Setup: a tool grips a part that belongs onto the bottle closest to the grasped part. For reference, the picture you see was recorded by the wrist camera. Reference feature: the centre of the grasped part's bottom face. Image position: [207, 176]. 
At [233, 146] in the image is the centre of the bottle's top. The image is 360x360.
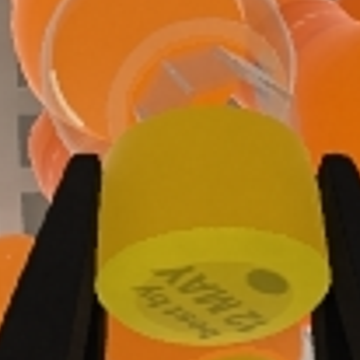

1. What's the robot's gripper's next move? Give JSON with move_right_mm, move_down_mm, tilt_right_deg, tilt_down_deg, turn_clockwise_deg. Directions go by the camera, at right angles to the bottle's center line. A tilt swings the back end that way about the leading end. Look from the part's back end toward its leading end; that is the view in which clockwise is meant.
{"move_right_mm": 6.6, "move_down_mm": 0.1, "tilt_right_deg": 14, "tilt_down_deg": -26, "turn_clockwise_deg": 0}
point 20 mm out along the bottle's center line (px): [288, 207]
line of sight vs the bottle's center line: 30 degrees
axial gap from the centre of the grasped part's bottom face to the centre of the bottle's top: 8.4 mm
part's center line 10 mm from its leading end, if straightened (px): [232, 209]
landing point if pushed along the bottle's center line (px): [189, 151]
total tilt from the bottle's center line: 30 degrees
